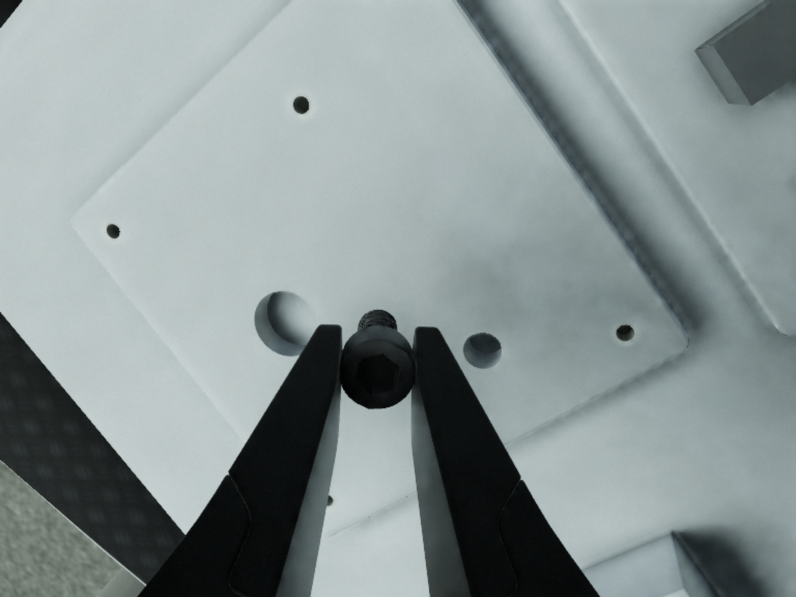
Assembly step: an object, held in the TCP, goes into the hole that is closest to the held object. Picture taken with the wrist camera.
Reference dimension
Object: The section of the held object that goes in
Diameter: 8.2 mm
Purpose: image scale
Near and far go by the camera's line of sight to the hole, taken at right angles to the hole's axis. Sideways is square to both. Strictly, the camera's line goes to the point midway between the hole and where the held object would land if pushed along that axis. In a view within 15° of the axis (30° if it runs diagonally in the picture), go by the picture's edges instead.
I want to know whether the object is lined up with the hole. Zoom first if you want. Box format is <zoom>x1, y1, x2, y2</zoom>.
<zoom>230, 150, 580, 500</zoom>
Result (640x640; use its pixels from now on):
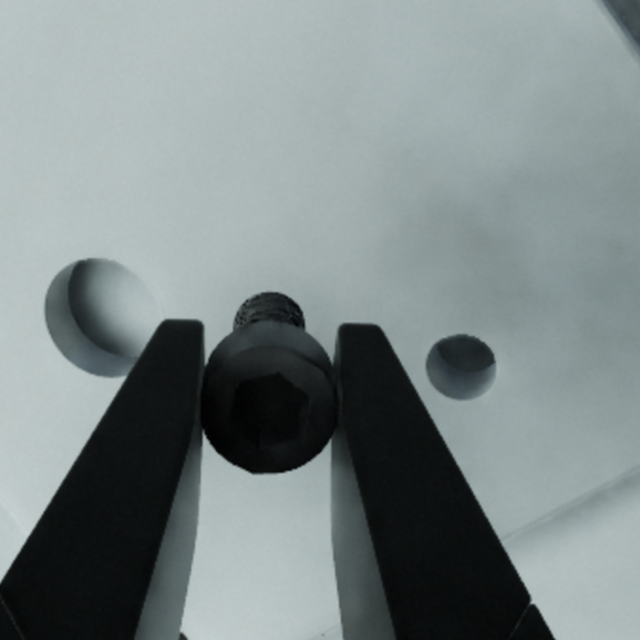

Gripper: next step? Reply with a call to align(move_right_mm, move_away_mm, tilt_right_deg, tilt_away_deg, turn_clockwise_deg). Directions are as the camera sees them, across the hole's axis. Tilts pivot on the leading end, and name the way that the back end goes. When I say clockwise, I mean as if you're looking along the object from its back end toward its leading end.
align(23.1, 0.9, -12, 10, 0)

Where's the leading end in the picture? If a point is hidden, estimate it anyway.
(269, 324)

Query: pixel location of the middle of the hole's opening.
(461, 367)

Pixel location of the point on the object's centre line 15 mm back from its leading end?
(269, 366)

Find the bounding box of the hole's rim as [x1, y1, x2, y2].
[427, 335, 496, 399]

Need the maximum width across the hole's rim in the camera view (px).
70

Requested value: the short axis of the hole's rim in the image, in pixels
64

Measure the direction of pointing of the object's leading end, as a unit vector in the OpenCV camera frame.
[-0.03, -0.24, 0.97]

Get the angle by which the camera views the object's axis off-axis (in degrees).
16

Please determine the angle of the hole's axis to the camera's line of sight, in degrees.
23

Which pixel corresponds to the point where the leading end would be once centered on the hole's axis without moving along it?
(444, 424)

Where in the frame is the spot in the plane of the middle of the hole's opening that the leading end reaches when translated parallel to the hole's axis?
(304, 279)
